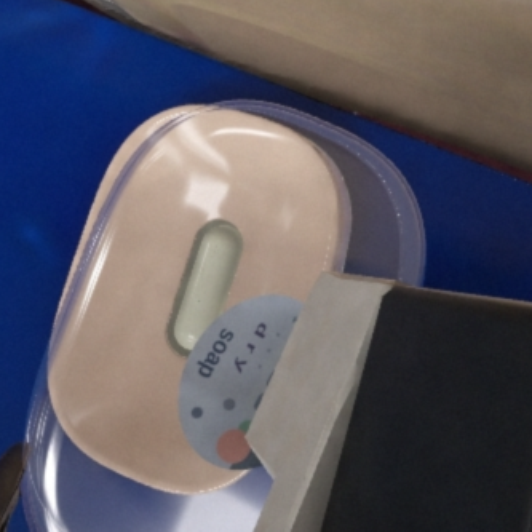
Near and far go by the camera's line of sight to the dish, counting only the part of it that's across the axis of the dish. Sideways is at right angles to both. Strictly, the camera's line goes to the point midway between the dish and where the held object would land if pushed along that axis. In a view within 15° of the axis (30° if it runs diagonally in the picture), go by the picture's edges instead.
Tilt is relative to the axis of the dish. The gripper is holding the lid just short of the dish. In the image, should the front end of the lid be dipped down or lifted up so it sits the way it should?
down

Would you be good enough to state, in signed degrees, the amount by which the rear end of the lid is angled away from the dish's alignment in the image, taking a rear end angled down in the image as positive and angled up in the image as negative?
+14°

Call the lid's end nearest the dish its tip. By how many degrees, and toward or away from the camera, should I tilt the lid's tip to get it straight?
22 degrees, toward the camera.

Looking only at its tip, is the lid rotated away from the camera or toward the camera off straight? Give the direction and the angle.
Away from the camera, 22°

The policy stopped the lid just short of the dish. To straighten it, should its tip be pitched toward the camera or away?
Its tip should be pitched toward the camera.

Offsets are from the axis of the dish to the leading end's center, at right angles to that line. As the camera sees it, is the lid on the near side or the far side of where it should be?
the near side

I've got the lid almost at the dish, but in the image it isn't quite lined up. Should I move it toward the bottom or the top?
top

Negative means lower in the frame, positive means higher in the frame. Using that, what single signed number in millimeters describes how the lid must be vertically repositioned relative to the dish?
+18 mm
